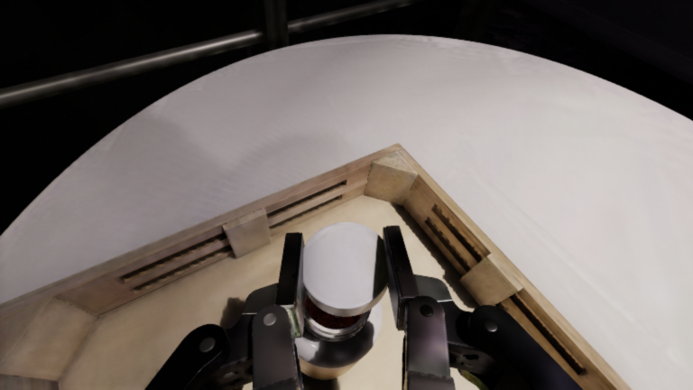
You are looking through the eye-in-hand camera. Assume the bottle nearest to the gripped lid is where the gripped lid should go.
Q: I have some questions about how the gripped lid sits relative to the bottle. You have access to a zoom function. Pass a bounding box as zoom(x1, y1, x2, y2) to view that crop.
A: zoom(250, 190, 410, 350)
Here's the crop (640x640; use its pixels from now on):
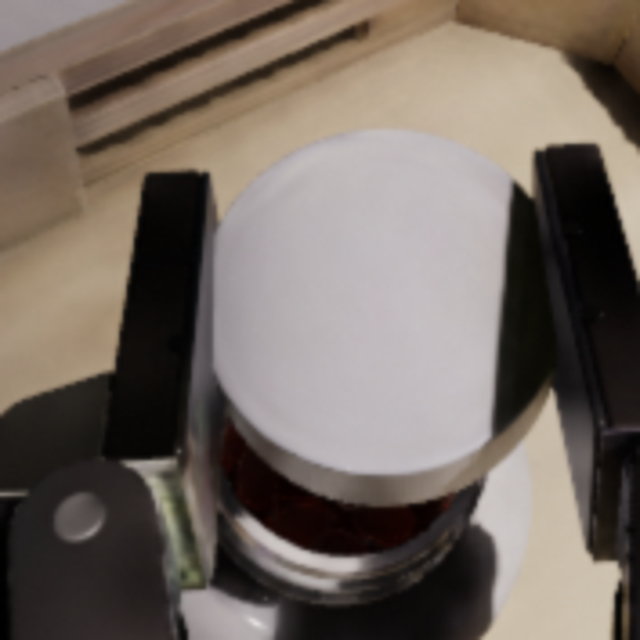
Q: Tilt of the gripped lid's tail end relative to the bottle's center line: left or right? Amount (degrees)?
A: Left, 8°
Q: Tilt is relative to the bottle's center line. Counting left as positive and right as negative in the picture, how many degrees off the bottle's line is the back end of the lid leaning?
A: 8°
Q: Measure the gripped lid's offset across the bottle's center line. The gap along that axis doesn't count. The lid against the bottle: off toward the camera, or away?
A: away
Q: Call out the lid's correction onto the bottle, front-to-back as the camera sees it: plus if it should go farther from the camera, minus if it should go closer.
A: -7.5 mm
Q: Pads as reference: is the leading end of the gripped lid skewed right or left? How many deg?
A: 0°
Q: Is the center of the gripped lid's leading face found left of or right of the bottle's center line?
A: Right
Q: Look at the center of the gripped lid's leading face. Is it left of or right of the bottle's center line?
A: Right
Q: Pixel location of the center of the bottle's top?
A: (346, 418)
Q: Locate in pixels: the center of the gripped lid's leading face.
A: (384, 325)
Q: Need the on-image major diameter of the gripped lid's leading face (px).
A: 348 px
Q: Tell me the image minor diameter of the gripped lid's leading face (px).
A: 332 px
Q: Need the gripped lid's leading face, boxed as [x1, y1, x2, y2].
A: [212, 172, 559, 506]
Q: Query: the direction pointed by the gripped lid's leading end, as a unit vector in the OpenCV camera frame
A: [0.03, 0.58, 0.81]
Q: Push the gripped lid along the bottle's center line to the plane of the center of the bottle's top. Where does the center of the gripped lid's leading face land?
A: (373, 363)
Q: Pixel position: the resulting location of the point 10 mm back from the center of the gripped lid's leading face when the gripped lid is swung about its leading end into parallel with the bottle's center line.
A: (395, 290)
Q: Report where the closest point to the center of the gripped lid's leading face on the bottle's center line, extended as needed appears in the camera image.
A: (355, 383)
